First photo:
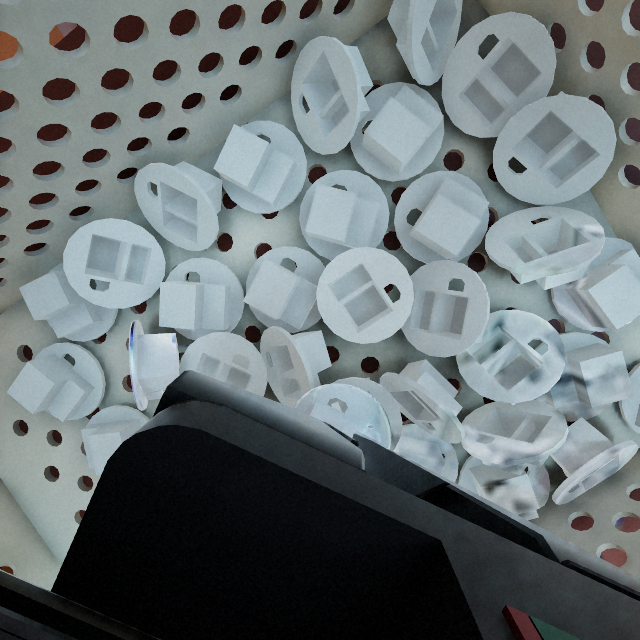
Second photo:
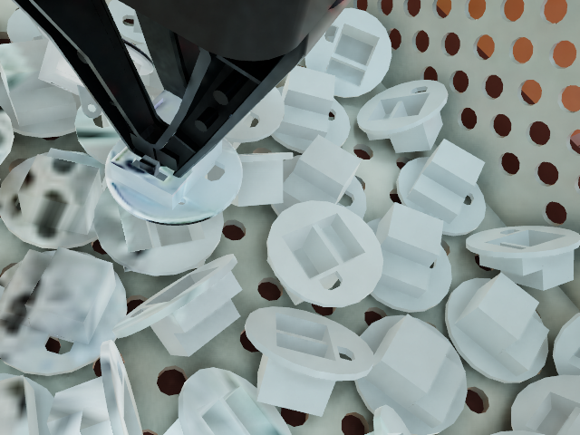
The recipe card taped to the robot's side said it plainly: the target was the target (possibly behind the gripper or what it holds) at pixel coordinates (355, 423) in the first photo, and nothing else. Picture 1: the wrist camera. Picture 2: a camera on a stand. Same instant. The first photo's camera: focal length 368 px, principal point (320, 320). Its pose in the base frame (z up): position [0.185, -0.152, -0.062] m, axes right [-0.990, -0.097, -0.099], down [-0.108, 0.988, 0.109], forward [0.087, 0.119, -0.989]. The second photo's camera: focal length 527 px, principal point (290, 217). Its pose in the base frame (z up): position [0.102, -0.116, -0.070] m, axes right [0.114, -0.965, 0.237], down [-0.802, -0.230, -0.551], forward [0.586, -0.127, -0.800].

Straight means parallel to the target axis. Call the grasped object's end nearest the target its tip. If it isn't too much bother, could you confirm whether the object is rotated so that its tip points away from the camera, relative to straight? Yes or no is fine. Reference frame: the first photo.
No

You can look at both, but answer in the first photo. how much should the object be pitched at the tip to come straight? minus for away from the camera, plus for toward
-4°

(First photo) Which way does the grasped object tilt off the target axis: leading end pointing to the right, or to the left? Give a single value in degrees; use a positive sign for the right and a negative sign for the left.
1

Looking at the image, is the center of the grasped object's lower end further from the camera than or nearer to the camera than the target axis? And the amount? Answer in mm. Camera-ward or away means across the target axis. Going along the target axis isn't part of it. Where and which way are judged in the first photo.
nearer, 2.1 mm
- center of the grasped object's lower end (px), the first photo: (338, 430)
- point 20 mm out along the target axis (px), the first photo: (354, 449)
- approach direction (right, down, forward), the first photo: [0.10, -0.11, 0.99]
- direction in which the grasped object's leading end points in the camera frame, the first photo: [0.12, -0.18, 0.98]
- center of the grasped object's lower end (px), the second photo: (175, 174)
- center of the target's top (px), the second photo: (160, 216)
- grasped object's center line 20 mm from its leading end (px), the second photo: (175, 117)
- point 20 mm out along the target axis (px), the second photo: (164, 169)
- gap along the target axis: 12.1 mm
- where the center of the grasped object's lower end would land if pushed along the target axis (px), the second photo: (172, 202)
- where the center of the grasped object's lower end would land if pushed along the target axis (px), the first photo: (340, 416)
